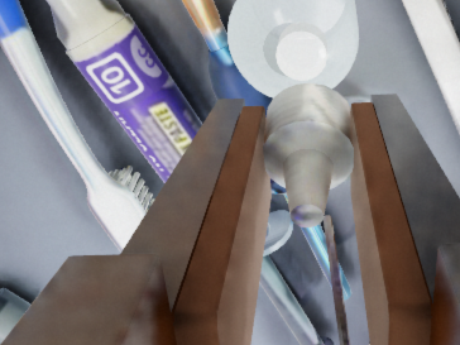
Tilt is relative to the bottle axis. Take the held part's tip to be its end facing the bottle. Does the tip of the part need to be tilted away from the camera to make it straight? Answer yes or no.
yes

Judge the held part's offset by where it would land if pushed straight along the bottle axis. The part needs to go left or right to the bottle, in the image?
Left
